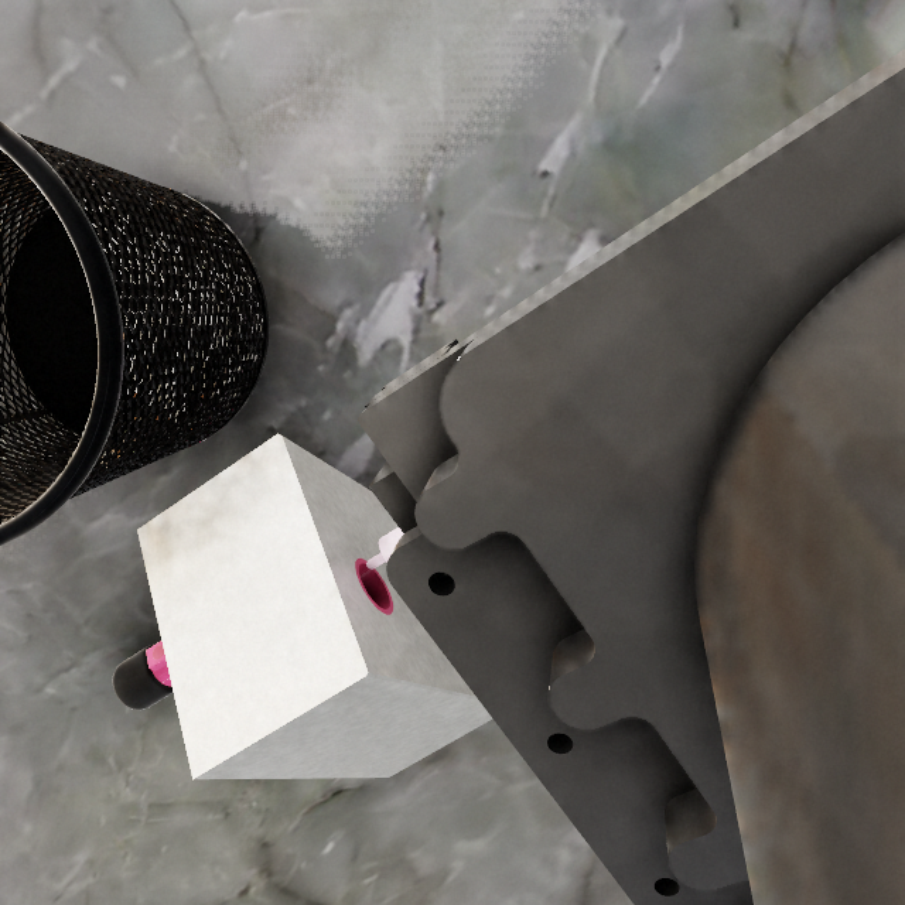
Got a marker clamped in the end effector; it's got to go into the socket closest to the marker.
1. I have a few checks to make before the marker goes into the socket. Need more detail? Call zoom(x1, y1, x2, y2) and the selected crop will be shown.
zoom(290, 490, 440, 640)
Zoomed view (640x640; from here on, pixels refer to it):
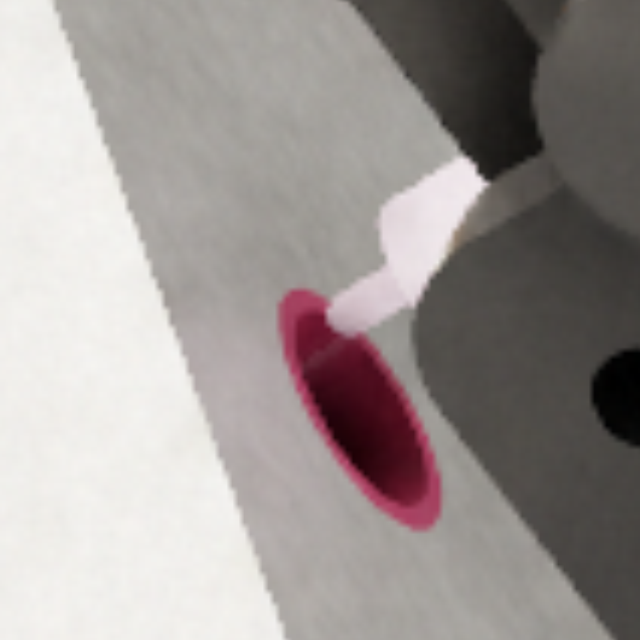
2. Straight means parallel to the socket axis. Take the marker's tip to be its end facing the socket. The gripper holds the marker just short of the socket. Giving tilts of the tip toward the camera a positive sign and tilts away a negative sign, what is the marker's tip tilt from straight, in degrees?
-5°
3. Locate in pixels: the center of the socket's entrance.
(361, 407)
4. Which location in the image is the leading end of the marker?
(332, 324)
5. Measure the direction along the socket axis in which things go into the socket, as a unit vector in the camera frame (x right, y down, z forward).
[-0.83, 0.53, 0.18]
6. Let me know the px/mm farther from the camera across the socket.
6.7
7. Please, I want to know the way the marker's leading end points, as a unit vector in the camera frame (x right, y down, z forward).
[-0.82, 0.51, 0.27]
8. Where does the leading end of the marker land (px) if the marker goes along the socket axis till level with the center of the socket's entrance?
(313, 335)
